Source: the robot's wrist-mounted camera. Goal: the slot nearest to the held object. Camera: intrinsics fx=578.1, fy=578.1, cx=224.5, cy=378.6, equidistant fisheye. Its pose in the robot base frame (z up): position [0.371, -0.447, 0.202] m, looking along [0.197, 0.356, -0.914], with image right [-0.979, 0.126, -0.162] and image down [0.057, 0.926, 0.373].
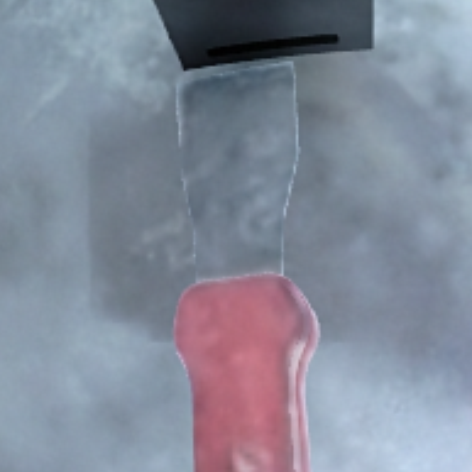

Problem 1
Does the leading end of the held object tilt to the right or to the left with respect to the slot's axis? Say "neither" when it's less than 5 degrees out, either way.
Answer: neither
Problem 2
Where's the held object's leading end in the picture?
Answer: [233, 71]
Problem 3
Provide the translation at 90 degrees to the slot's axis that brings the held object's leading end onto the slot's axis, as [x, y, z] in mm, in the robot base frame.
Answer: [-10.2, -2.4, 3.9]
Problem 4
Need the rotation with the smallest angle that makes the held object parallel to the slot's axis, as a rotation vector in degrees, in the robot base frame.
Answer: [3, 0, 0]
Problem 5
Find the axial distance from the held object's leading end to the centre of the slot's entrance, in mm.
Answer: 3.1 mm
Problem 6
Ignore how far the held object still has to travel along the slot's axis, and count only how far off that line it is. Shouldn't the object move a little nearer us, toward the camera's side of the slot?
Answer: Yes
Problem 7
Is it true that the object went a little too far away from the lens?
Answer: Yes
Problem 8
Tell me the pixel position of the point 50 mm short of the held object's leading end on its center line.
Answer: [242, 261]
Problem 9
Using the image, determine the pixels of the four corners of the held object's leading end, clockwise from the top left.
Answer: [176, 82], [291, 58], [292, 61], [178, 85]
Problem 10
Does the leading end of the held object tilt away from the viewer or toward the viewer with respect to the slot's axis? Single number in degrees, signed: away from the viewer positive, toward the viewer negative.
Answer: -3
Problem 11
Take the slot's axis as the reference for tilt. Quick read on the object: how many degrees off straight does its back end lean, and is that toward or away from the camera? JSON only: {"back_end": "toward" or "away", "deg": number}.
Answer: {"back_end": "away", "deg": 3}
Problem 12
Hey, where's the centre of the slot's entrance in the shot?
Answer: [272, 44]
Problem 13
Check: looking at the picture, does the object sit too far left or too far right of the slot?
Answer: Too far left
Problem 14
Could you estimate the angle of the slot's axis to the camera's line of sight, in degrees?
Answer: 46 degrees
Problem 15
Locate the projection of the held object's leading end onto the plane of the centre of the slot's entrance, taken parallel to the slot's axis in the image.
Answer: [232, 62]
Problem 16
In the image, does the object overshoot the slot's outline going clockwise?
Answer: No.
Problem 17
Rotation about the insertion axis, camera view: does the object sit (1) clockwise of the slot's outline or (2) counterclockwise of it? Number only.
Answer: 2
